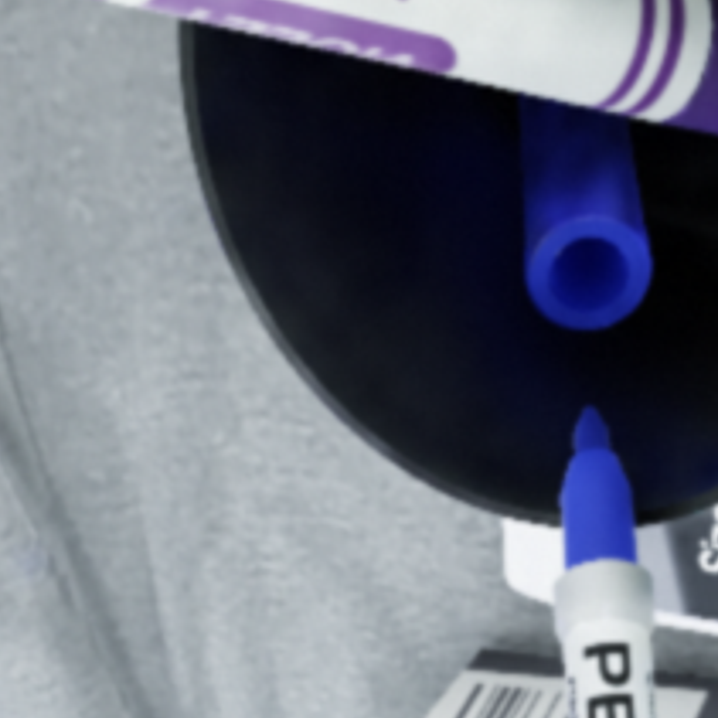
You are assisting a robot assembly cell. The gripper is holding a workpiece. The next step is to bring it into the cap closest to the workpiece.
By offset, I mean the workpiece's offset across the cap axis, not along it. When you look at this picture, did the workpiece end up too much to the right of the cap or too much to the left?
left
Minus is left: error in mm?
-1.5 mm
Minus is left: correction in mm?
1.5 mm
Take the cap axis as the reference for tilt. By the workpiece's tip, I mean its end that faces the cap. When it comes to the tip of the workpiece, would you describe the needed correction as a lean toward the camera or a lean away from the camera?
Away
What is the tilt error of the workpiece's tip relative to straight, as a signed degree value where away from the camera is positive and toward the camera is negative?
-18°
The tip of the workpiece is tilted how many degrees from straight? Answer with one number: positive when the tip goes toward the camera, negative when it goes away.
+18°
